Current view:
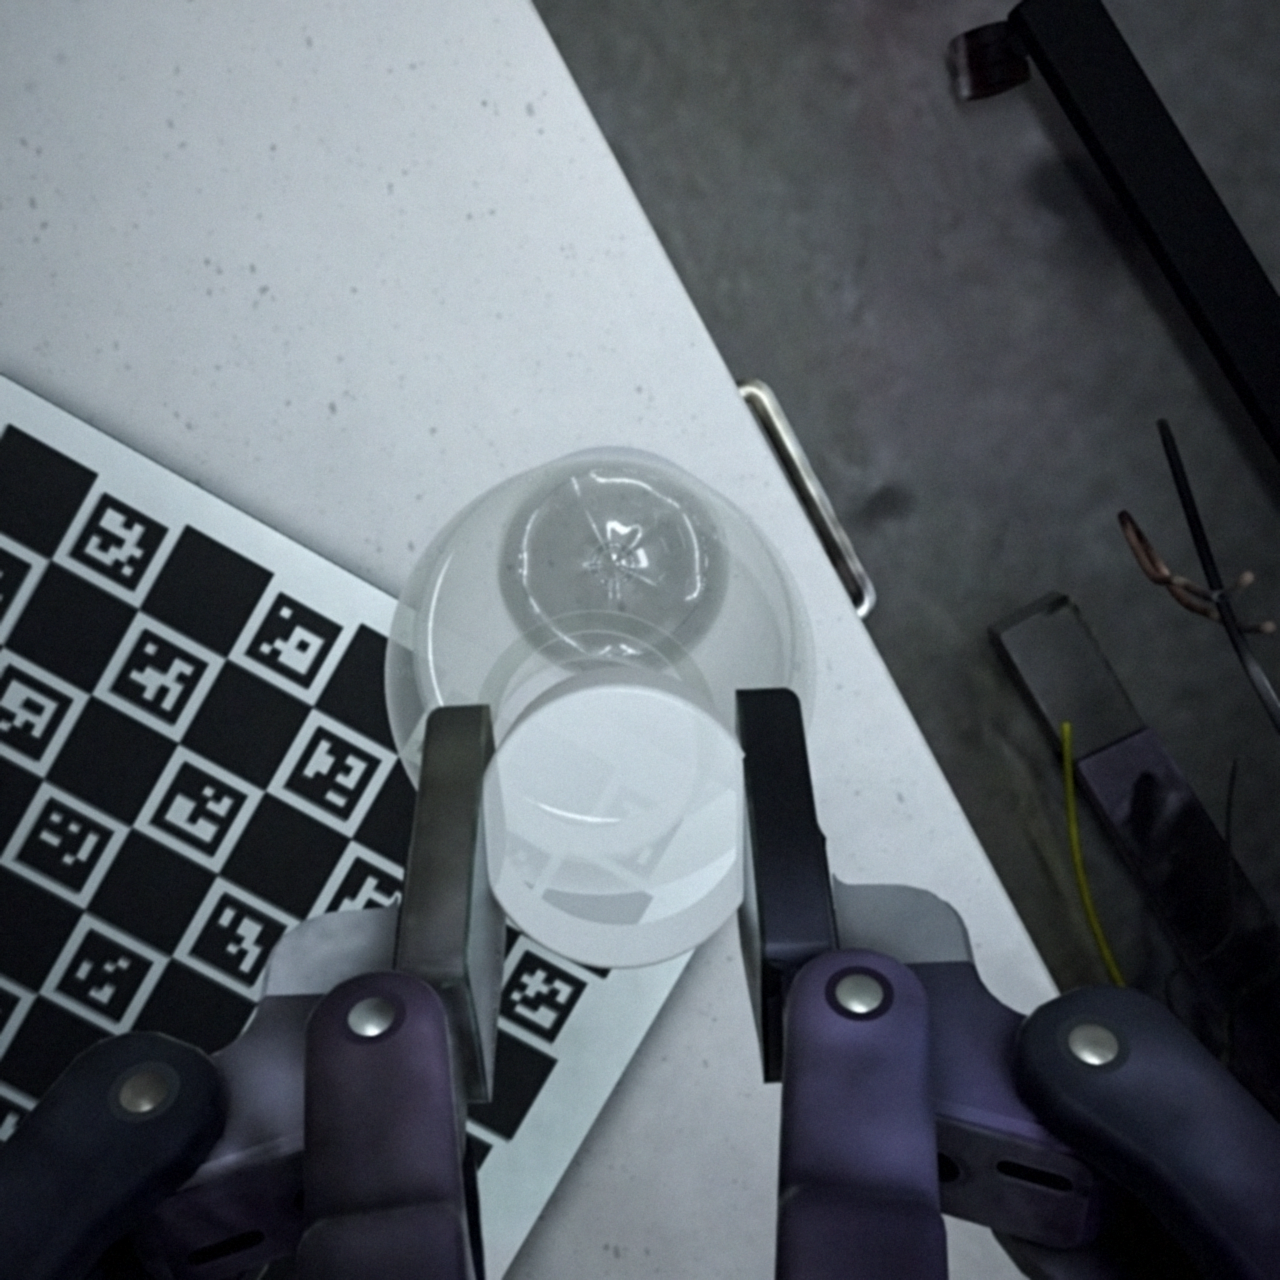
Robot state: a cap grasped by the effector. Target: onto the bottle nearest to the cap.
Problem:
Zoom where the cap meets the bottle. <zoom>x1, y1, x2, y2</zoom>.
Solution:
<zoom>370, 520, 920, 1070</zoom>
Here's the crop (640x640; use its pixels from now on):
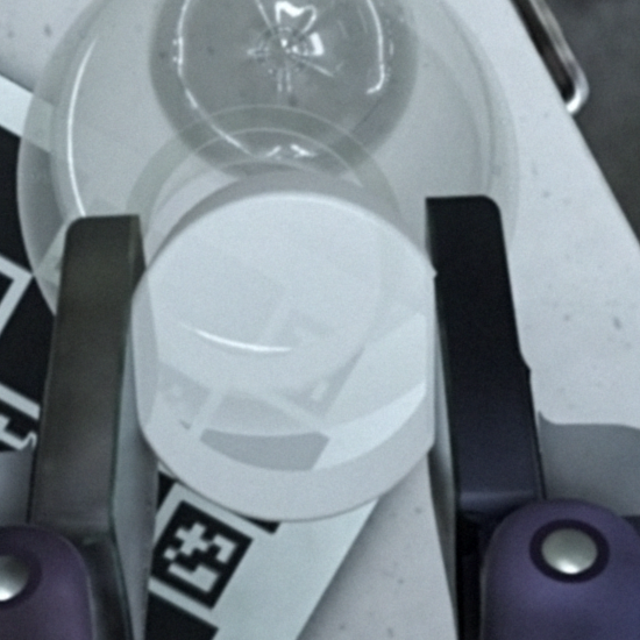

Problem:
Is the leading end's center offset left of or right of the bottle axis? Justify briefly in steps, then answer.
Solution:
Leading end at [292, 321], bottle at [262, 249]
Gap along the axis ≈ 32.7 mm
Pushed straight on, it lands at [293, 255]
Its miss has a component of 30.8 px right
Scale that way ≈ 8.69 px/mm
Offset = 30.8 / 8.69 = 3.5 mm
Answer: right

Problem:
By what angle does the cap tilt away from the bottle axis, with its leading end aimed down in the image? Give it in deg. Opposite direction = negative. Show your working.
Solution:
Leading end at [292, 321]
10 mm back along its center line: [291, 341]
If it were straight, that would be at [291, 347]
The difference has a component of 5.7 px up in the image
At about 10.66 px/mm, that's 5.7 / 10.66 = 0.5 mm
Its back end leans asin(0.5 / 10) = 3° that way, so its leading end points down in the image
Answer: 3

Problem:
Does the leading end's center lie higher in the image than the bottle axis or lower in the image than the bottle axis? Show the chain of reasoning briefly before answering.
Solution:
Leading end at [292, 321], bottle at [262, 249]
Gap along the axis ≈ 32.7 mm
Pushed straight on, it lands at [293, 255]
Its miss has a component of 5.5 px down in the image
Scale that way ≈ 8.53 px/mm
Offset = 5.5 / 8.53 = 0.6 mm
Answer: lower

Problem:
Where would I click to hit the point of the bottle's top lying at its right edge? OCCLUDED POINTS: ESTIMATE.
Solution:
[406, 249]

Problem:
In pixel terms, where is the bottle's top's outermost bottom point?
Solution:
[262, 390]

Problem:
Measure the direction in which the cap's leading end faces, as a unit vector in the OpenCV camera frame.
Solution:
[0.00, -0.08, 1.00]

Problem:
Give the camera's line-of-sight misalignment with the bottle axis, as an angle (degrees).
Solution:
11°
